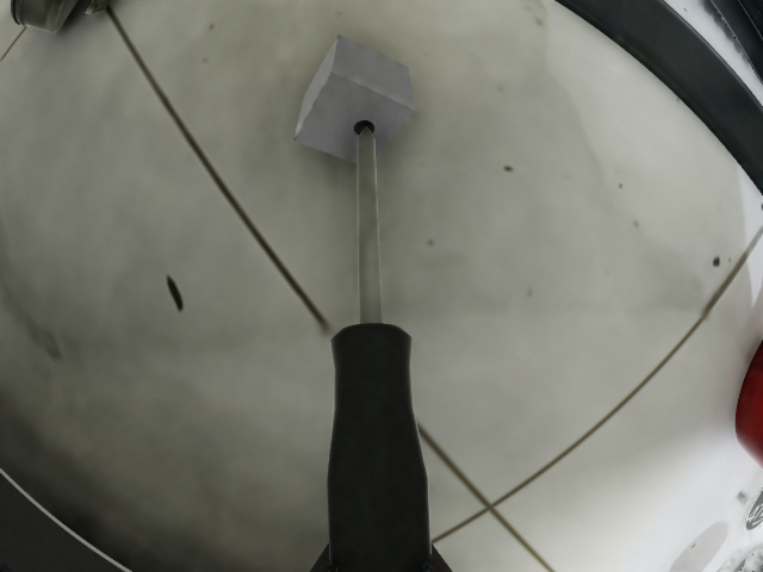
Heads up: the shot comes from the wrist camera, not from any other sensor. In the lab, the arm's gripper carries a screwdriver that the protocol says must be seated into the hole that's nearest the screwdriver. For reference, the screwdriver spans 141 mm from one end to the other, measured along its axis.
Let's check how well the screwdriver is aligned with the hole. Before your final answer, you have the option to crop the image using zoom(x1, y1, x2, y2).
zoom(310, 90, 430, 210)
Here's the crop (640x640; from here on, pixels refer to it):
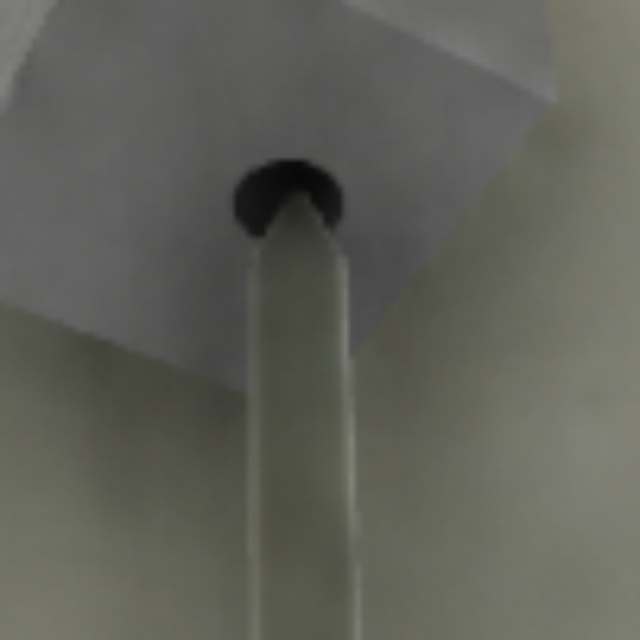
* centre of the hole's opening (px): (288, 204)
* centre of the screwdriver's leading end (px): (296, 197)
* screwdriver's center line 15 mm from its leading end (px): (300, 394)
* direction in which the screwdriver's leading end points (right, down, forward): [-0.04, -0.91, 0.41]
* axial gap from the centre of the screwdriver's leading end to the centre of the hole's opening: 1.8 mm
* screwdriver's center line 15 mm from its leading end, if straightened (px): (293, 379)
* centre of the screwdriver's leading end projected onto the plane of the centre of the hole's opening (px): (297, 178)
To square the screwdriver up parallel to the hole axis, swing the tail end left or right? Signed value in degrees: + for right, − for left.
-1
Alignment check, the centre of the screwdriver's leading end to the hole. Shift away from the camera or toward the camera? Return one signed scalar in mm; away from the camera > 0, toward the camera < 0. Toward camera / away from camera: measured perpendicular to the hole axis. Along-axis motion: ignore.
+1.9
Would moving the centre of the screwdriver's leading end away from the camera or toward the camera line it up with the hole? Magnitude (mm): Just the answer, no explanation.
1.9 mm away
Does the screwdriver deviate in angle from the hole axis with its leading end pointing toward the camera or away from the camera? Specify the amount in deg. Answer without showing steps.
4° toward
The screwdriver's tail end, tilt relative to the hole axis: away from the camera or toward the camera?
away
